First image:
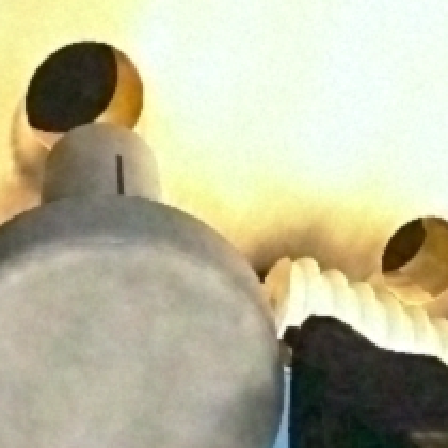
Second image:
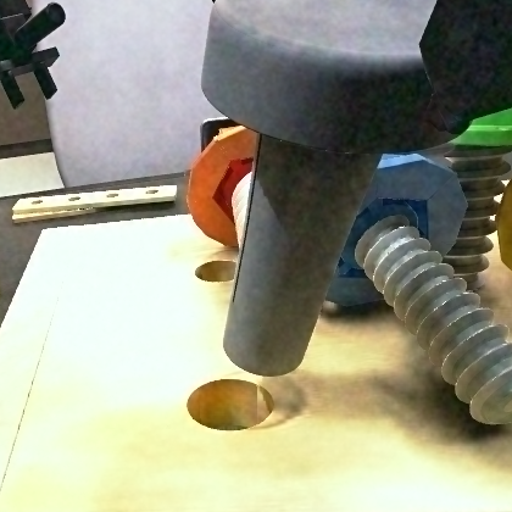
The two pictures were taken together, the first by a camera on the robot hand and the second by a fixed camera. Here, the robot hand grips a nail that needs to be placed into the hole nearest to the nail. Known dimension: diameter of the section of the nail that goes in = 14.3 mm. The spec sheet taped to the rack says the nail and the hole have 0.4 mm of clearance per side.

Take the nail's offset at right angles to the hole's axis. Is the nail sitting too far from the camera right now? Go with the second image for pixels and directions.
Yes
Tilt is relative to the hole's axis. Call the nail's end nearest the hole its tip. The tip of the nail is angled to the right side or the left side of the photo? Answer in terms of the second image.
It is angled to the left side.
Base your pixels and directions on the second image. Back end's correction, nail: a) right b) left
b
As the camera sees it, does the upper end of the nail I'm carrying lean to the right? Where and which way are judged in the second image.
Yes
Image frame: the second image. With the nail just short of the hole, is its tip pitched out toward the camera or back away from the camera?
Back away from the camera
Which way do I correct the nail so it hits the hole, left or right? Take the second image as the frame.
left
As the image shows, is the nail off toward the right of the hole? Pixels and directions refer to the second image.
Yes
